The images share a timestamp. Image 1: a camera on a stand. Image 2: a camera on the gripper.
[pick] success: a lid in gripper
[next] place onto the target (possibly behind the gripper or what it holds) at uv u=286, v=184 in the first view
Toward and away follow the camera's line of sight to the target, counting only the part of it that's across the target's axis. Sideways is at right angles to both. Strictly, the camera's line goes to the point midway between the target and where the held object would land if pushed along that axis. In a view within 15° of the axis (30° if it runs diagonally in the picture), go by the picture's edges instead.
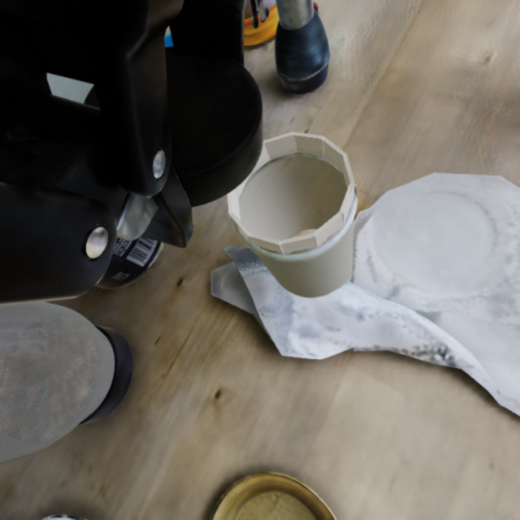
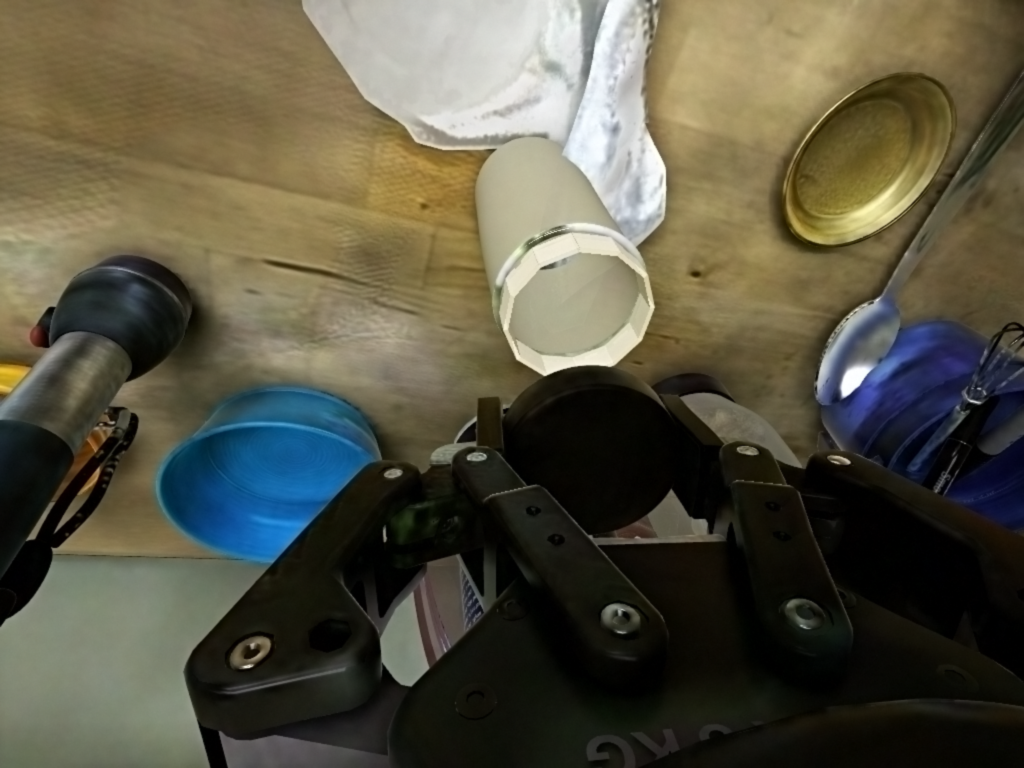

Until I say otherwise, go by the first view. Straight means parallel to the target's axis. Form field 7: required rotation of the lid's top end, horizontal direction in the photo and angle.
Left, 13°
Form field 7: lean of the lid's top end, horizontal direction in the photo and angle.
Right, 13°
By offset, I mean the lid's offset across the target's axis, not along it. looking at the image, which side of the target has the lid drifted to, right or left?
left
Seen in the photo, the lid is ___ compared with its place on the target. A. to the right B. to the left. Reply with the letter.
B
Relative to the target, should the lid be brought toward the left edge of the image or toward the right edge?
It should be brought toward the right edge.
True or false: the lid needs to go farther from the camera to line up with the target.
False
